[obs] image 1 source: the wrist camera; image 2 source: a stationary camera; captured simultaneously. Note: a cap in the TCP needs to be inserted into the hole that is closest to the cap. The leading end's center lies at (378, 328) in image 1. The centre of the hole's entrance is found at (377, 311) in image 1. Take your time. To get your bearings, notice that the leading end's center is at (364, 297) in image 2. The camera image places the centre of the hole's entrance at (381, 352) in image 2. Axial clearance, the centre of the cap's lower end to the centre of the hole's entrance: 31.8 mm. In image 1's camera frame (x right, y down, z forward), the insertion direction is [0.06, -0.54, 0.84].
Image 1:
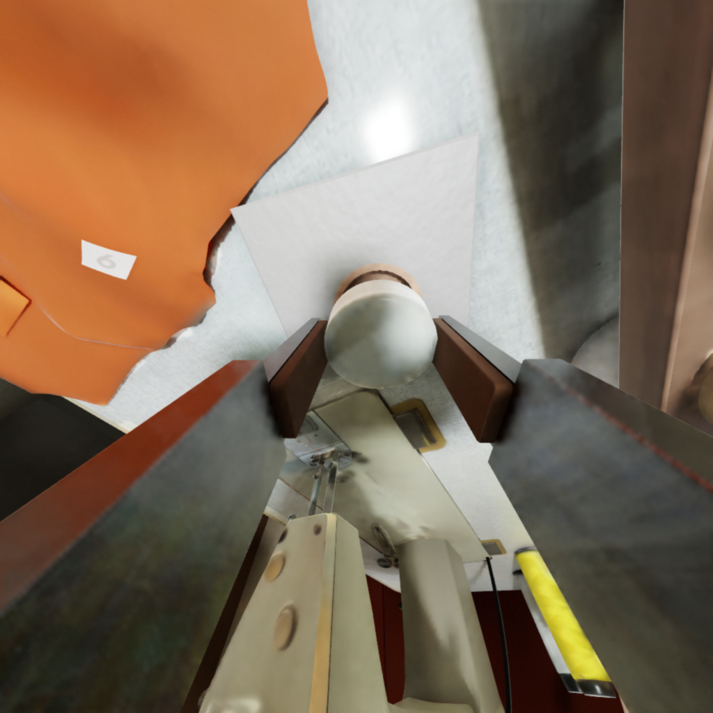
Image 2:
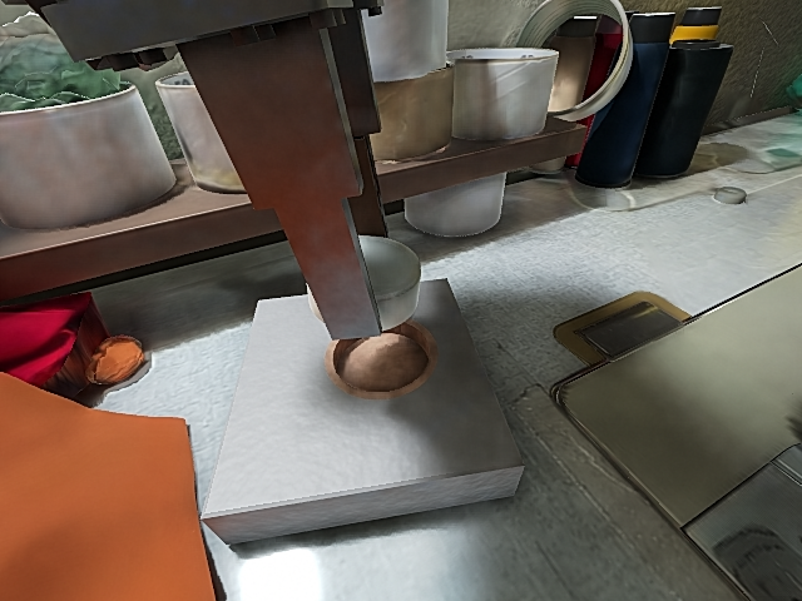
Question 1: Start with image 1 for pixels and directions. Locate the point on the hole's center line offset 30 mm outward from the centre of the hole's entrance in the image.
(379, 335)
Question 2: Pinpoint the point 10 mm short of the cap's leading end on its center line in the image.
(379, 341)
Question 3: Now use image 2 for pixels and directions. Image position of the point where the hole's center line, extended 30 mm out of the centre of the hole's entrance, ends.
(375, 299)
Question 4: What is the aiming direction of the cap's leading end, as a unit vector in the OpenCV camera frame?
[-0.06, 0.77, 0.63]
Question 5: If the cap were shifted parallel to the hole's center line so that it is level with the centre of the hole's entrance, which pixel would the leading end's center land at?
(371, 353)
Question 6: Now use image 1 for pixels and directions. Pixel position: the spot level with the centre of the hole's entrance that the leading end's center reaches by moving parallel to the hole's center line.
(376, 303)
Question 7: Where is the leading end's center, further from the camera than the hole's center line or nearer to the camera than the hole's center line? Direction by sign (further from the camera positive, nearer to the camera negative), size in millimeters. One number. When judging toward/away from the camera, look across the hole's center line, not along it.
-4.2
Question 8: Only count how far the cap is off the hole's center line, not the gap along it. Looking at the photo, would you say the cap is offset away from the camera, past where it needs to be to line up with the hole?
No
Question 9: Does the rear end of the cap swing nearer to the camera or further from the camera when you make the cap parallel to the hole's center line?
Nearer
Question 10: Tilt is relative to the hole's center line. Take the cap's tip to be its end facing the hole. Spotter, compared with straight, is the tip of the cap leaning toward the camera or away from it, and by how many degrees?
Toward the camera, 6°
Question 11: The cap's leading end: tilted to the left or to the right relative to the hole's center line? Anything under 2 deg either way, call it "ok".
ok
